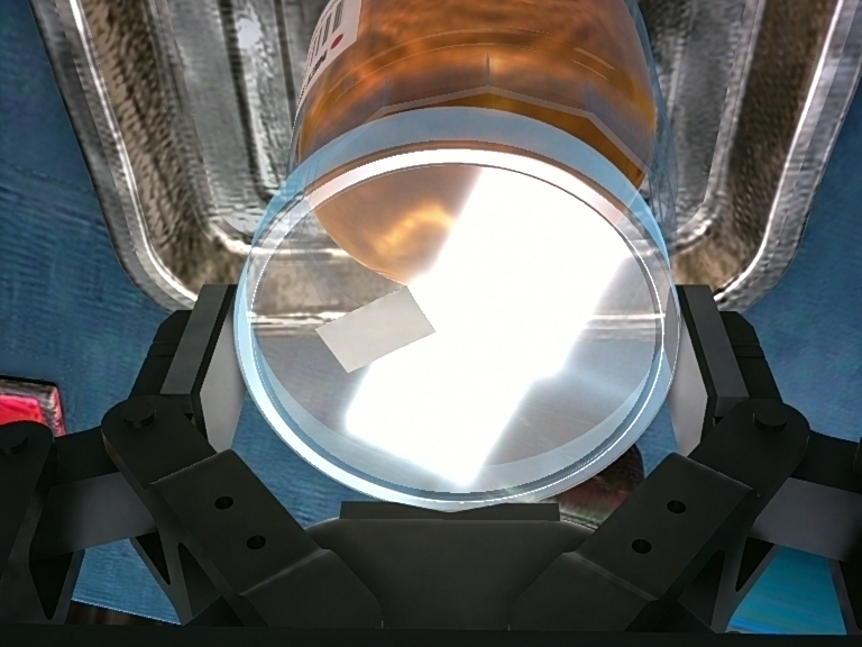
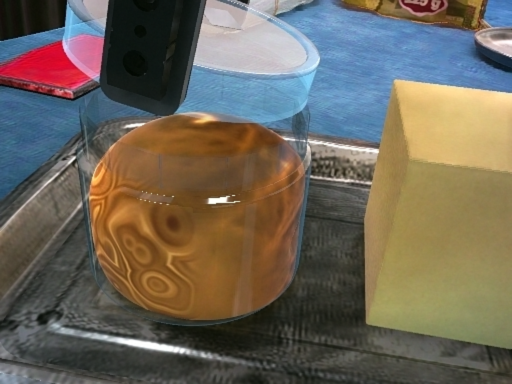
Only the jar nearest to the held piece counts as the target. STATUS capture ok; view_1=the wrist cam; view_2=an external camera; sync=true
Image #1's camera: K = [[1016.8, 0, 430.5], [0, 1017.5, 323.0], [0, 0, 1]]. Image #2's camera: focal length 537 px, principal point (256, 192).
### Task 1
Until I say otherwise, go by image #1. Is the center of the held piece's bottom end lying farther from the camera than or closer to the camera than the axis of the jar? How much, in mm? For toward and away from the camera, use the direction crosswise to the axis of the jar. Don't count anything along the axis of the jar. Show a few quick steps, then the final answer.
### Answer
Image #1: leading end at (456, 307), jar at (480, 248)
Image #2: leading end at (191, 62), jar at (196, 107)
Let g be the gap along the axis, d the offset away from image #1's camera, and s the offset to the right in image #1
s ≈ -4.6 mm
In image #1 it looks 11.6 mm out along the axis: 0.66 g + 0.75 d + 0.01 s = 11.6
In image #2 it looks -1.7 mm across the axis (right is positive): -0.97 d - 0.25 s = -1.7
Solving: g = 14.3 mm, d = 2.9 mm
Answer: Farther, 2.9 mm
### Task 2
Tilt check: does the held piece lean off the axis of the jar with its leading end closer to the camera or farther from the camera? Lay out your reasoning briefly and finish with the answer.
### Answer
If it were straight, the held piece would be seen about 45° from end-on
It's seen about 33° from end-on
Its back end leans 45 - 33 = 12° closer to the camera, so its leading end points farther from the camera
Answer: Farther
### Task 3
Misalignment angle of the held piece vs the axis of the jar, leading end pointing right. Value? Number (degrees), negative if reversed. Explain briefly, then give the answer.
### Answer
Leading end at (456, 307)
10 mm back along its center line: (455, 336)
If it were straight, that would be at (456, 344)
The difference has a component of 0.6 px left
At about 5.26 px/mm, that's 0.6 / 5.26 = 0.1 mm
Its back end leans asin(0.1 / 10) = 1° that way, so its leading end points right
Answer: +1
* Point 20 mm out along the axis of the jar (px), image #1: (480, 317)
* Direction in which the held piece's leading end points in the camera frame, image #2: [-0.27, 0.81, 0.52]
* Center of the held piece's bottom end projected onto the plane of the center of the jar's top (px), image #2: (191, 101)
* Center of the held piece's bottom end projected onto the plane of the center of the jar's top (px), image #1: (457, 259)
